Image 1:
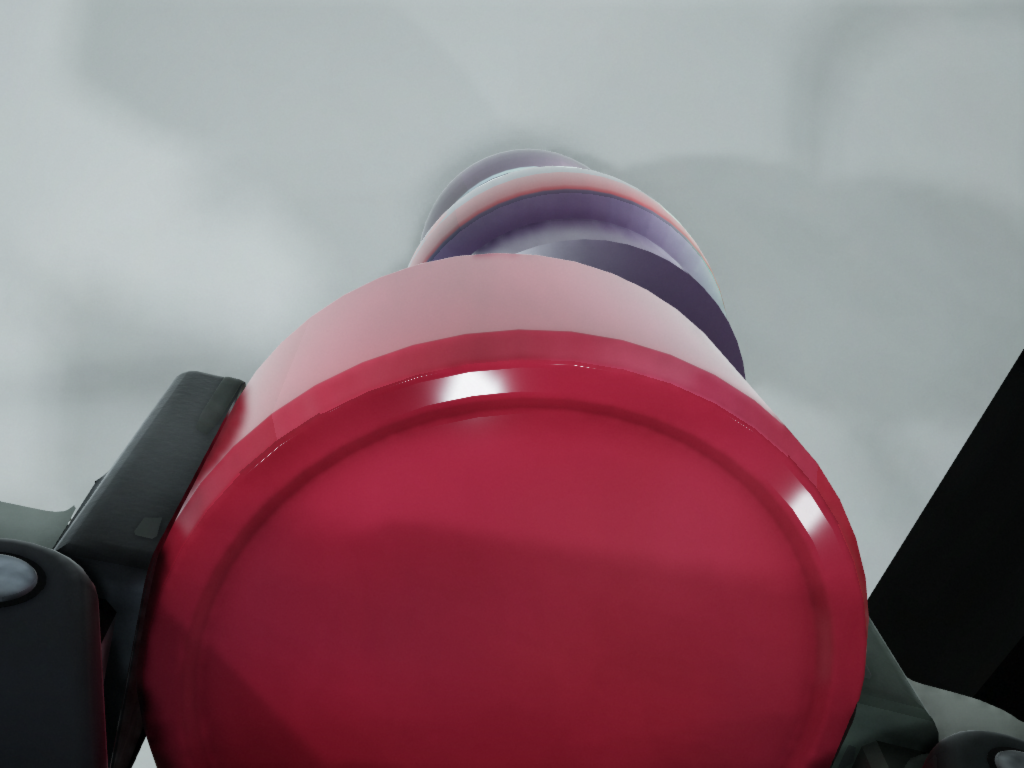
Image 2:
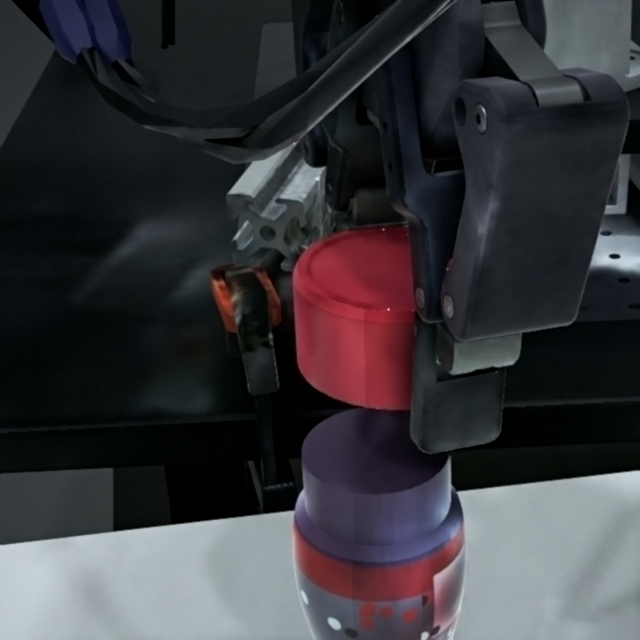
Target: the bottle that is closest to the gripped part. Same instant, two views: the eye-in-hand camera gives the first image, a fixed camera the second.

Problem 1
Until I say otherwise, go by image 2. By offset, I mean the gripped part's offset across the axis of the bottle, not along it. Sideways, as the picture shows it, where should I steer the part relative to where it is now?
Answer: Further left
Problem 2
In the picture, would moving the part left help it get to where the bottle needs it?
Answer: Yes
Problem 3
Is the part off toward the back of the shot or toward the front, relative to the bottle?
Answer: Toward the front
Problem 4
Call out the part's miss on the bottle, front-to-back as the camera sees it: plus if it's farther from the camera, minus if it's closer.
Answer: -10 mm
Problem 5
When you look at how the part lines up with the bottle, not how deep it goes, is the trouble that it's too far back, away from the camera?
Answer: No
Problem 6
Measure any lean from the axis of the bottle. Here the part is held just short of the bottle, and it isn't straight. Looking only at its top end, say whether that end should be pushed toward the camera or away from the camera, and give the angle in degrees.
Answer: Toward the camera, 3°
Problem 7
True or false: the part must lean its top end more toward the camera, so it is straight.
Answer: True
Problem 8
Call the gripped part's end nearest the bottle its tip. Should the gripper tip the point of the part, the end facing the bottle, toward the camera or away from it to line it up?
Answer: Away from it
